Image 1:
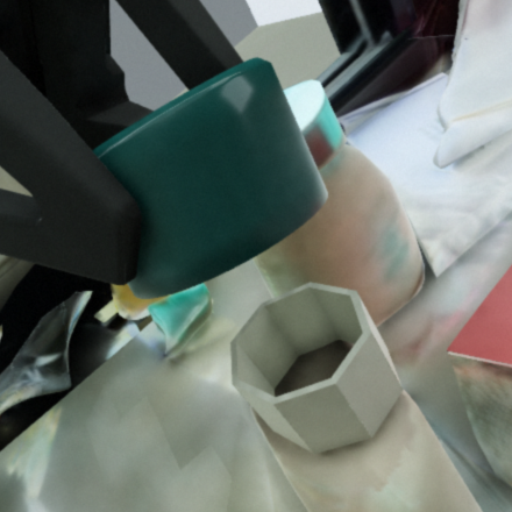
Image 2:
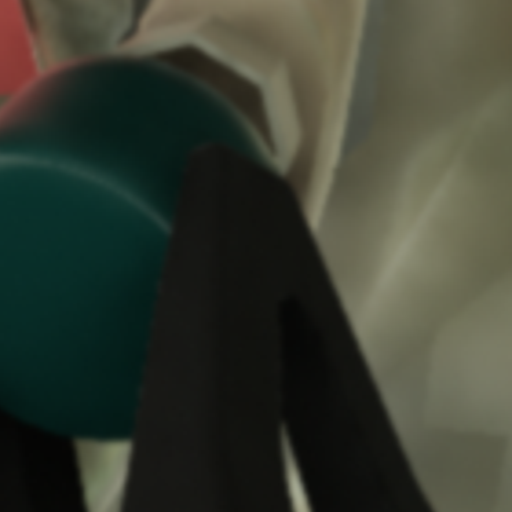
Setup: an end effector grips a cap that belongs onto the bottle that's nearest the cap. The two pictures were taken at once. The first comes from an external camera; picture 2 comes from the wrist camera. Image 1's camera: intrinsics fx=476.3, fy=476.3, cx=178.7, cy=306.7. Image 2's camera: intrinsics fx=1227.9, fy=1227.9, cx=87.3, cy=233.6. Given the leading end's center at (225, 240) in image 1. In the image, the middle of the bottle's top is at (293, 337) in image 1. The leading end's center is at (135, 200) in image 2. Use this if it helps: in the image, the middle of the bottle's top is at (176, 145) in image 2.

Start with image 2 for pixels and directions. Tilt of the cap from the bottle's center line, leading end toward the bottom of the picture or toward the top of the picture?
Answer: up
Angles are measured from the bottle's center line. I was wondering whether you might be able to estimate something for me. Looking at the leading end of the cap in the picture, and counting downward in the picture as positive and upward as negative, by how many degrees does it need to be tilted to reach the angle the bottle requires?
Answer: +14°
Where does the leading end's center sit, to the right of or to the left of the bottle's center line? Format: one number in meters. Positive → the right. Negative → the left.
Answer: 0.0002
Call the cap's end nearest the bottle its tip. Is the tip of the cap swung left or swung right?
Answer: It's swung right.
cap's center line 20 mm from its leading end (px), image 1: (167, 129)
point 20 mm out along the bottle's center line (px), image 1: (244, 266)
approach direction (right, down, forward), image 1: [0.55, 0.65, 0.52]
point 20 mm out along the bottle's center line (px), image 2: (145, 184)
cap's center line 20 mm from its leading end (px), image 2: (60, 297)
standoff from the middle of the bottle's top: 0.0263 m
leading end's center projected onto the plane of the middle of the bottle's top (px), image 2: (177, 147)
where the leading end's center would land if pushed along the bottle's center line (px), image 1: (291, 337)
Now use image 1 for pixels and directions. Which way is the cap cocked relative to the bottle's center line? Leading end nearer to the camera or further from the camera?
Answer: nearer
